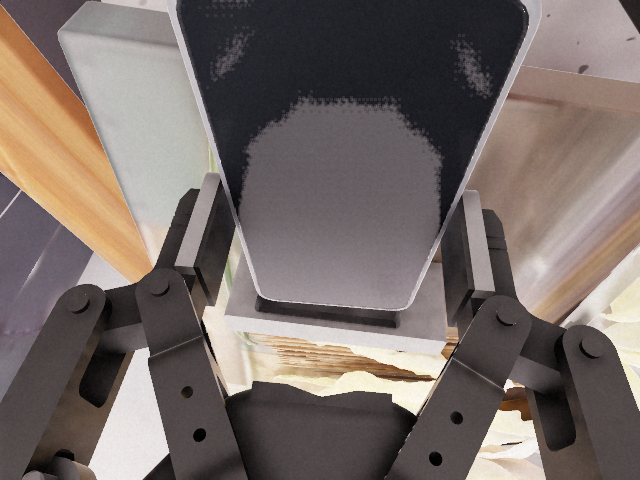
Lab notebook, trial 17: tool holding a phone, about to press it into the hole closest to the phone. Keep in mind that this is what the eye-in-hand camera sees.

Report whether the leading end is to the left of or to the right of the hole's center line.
right

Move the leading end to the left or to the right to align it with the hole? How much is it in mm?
2.0 mm left

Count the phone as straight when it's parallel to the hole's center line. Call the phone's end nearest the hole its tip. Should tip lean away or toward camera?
toward

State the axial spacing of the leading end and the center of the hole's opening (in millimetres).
13.4

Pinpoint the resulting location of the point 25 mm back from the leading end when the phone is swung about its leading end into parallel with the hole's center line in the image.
[336, 269]

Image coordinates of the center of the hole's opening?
[327, 310]

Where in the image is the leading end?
[333, 298]

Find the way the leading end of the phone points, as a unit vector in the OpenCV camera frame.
[0.00, 0.51, 0.86]

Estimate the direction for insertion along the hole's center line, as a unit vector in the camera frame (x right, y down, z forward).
[-0.03, 0.60, 0.80]

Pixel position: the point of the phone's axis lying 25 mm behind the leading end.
[334, 274]

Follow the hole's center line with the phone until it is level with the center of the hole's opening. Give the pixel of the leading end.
[331, 311]

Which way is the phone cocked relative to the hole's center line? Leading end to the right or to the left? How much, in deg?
1° right

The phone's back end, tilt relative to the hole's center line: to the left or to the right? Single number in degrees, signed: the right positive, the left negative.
-1
